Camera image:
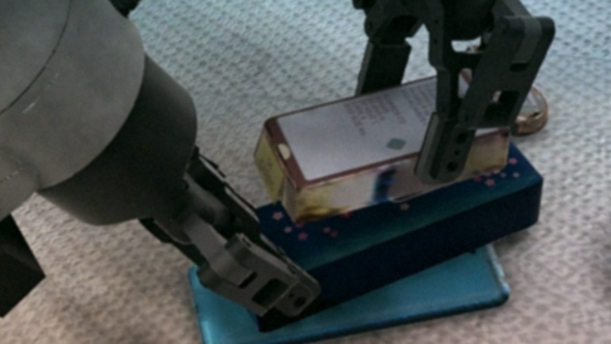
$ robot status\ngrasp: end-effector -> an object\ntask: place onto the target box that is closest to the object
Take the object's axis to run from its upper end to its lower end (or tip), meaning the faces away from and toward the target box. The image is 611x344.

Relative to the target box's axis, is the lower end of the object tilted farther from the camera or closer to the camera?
Closer
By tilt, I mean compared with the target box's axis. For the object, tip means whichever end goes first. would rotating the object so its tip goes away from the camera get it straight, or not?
yes
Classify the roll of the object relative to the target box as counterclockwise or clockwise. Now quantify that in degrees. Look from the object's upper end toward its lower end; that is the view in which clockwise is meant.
Clockwise, 3 degrees
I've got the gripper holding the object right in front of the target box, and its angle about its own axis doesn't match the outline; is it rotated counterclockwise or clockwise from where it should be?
It's rotated 3° clockwise from where it should be.
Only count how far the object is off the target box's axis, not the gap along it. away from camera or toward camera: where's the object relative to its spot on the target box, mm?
toward camera, 2 mm
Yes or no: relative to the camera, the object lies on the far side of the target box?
No
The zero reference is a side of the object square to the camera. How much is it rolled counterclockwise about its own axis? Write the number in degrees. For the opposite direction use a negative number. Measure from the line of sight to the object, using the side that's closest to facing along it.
28
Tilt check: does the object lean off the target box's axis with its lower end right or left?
Left
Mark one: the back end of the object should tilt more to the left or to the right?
left
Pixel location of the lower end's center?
(383,161)
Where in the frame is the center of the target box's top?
(385,199)
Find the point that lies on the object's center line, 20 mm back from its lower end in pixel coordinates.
(385,129)
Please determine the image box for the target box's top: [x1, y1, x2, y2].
[225, 126, 538, 283]
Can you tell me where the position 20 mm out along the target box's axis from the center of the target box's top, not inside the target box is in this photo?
(385,169)
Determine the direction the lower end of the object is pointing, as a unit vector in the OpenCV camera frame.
[-0.06, 0.78, 0.63]
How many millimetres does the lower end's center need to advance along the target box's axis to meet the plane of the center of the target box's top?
27 mm
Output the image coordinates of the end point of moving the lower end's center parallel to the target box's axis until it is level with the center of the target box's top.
(382,201)
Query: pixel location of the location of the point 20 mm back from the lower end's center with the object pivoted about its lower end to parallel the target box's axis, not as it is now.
(384,130)
